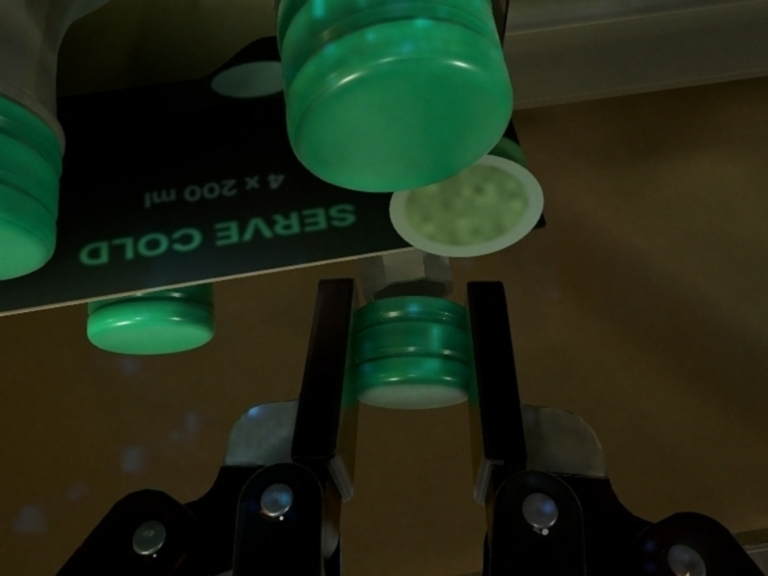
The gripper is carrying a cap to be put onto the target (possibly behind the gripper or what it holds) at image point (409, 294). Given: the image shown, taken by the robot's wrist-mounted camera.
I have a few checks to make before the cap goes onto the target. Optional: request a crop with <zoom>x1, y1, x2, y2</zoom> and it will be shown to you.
<zoom>300, 210, 510, 420</zoom>
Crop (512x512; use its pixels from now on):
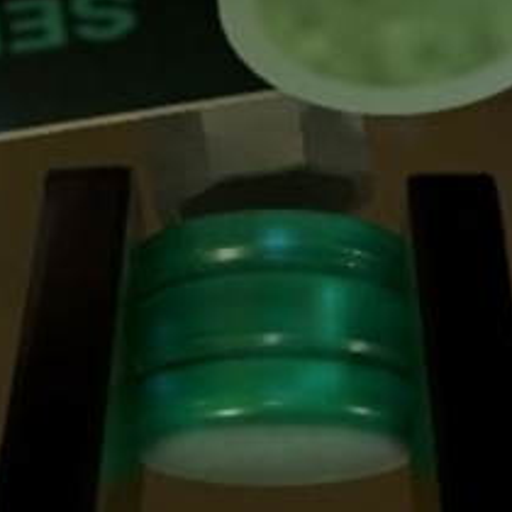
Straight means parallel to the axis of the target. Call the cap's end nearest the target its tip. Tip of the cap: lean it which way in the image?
Left
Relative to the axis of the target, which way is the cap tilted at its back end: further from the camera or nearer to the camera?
Nearer
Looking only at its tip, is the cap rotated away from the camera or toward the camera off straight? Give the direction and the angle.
Away from the camera, 5°
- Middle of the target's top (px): (265, 206)
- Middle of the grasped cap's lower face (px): (271, 262)
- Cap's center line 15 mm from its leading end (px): (271, 431)
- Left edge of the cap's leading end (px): (128, 265)
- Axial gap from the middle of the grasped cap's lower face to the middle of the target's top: 5.1 mm
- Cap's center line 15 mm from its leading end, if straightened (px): (299, 432)
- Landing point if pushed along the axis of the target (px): (262, 208)
